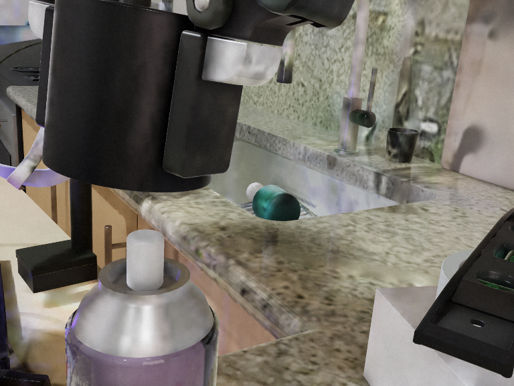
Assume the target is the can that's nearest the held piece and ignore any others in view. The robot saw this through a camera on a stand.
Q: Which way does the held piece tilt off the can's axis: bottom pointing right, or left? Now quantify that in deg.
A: Left, 7 degrees

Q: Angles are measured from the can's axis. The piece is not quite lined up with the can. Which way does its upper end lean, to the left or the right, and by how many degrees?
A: To the right, 7°

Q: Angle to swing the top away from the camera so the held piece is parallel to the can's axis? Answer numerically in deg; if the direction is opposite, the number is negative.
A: -1

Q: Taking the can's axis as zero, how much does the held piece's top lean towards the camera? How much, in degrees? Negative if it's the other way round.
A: -1
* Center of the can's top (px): (145, 234)
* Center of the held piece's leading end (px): (130, 167)
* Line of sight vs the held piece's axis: 76 degrees
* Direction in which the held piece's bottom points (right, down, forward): [-0.18, 0.95, 0.25]
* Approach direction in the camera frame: [-0.07, 0.95, 0.29]
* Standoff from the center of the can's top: 22.2 mm
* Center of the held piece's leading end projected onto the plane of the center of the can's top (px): (129, 233)
